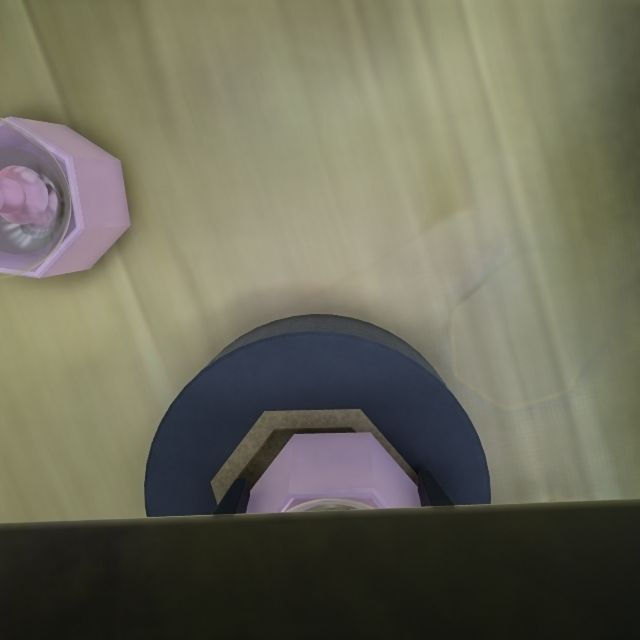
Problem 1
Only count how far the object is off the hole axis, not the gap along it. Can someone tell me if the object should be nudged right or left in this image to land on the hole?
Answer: It should be nudged left.
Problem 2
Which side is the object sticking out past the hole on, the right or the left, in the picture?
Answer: right
